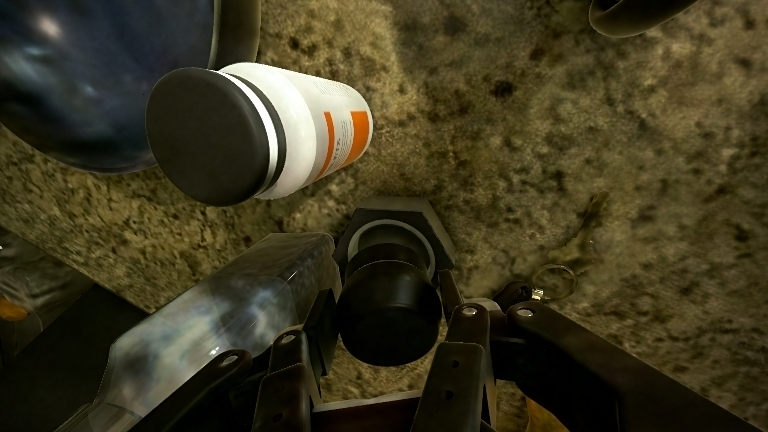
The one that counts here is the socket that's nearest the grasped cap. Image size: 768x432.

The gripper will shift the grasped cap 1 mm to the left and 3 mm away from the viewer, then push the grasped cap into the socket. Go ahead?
No. That move goes the wrong way. Tilt the grasped cap's back end 18 degrees to the left and 4 degrees toward the viewer, pivoting on its leading end. Move the grasped cap 1 mm to the left and 3 mm toward the viewer. Then push it straight in.
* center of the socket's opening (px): (389, 261)
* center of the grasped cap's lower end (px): (386, 276)
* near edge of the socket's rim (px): (404, 227)
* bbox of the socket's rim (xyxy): [352, 223, 430, 295]
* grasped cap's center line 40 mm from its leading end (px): (390, 335)
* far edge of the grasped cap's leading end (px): (373, 303)
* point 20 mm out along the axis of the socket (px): (382, 278)
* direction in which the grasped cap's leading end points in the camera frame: [-0.04, -0.50, 0.86]
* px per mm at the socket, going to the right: 1.6
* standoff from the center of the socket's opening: 12 mm
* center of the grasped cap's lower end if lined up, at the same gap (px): (385, 271)
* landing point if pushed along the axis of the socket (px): (390, 265)
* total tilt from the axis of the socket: 18 degrees
